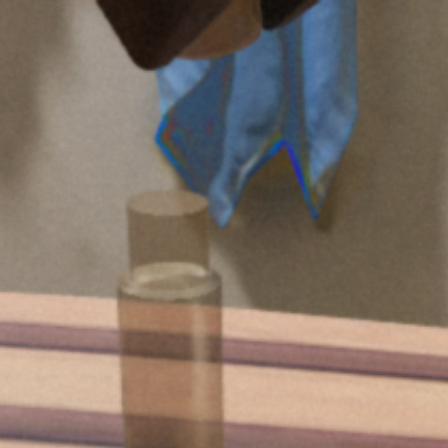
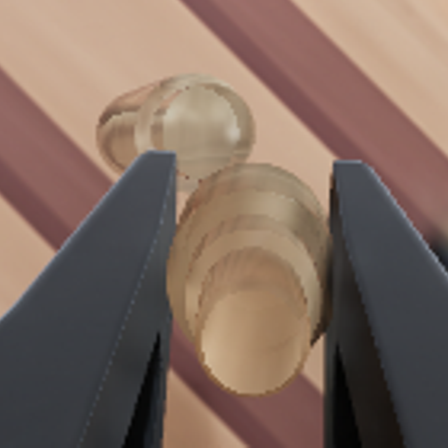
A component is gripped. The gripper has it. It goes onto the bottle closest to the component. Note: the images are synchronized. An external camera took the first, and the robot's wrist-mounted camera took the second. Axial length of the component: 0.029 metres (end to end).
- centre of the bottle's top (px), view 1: [167, 202]
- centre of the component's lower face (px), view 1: [203, 32]
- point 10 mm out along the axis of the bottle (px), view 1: [165, 126]
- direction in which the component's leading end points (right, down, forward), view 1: [0.04, 0.76, 0.65]
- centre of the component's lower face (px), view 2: [253, 241]
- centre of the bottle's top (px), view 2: [209, 131]
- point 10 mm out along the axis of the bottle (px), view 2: [224, 131]
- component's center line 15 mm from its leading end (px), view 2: [252, 285]
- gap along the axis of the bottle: 23.6 mm
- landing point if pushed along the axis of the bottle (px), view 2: [211, 224]
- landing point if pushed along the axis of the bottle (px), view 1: [207, 222]
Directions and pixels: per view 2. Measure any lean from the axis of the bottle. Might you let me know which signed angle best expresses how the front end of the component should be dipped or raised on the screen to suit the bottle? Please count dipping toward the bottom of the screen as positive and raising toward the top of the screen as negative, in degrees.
+9°
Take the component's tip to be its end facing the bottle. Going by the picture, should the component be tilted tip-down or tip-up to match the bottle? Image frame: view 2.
tip-down
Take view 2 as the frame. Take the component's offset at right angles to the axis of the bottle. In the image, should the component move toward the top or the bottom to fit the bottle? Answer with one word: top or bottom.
top
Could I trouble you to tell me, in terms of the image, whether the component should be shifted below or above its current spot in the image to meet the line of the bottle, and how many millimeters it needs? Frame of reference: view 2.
Above, 9.7 mm
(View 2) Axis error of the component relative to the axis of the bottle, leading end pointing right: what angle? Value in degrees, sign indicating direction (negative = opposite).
11
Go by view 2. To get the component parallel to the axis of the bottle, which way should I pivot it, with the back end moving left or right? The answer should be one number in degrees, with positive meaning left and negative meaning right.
-11
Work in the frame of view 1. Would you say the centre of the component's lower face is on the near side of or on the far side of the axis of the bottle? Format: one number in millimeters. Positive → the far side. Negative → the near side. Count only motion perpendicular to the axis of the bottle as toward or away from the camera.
-8.3
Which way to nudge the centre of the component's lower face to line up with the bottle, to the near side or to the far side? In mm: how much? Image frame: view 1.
8.3 mm to the far side
